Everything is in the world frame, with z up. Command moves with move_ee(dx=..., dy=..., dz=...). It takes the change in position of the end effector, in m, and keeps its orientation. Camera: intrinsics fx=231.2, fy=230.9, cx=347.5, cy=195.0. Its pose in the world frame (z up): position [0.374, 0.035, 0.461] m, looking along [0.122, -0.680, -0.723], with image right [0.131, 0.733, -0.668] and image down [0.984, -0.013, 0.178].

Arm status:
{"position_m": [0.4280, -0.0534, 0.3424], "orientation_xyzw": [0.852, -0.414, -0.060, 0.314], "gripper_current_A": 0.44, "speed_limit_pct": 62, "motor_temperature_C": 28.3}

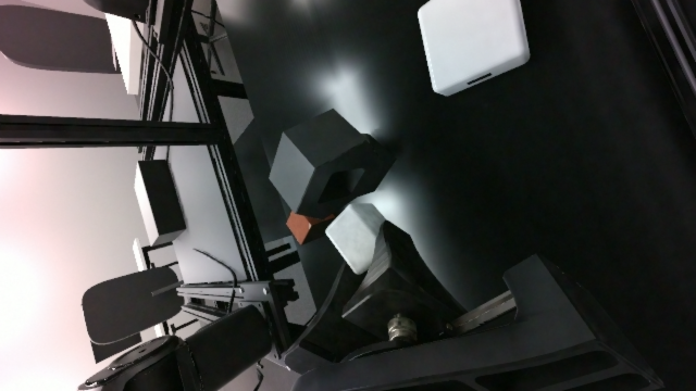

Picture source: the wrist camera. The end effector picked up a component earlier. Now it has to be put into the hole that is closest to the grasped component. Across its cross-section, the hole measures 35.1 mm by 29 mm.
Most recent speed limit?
62%
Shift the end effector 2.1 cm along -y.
move_ee(dx=0.0000, dy=-0.0210, dz=0.0000)
